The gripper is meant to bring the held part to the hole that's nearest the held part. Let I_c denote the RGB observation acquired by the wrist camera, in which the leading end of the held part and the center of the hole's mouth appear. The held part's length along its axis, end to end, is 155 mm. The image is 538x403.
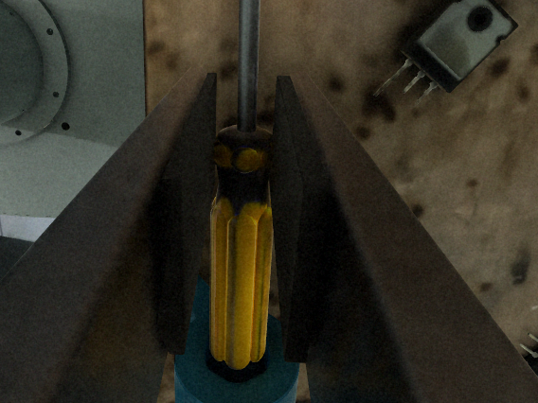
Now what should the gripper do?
It's lined up and straight, so guide it straight in.
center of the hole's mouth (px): [237, 350]
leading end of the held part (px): [237, 348]
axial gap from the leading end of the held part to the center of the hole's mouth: 1 mm
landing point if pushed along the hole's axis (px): [237, 350]
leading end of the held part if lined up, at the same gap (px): [237, 348]
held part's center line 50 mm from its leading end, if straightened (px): [244, 198]
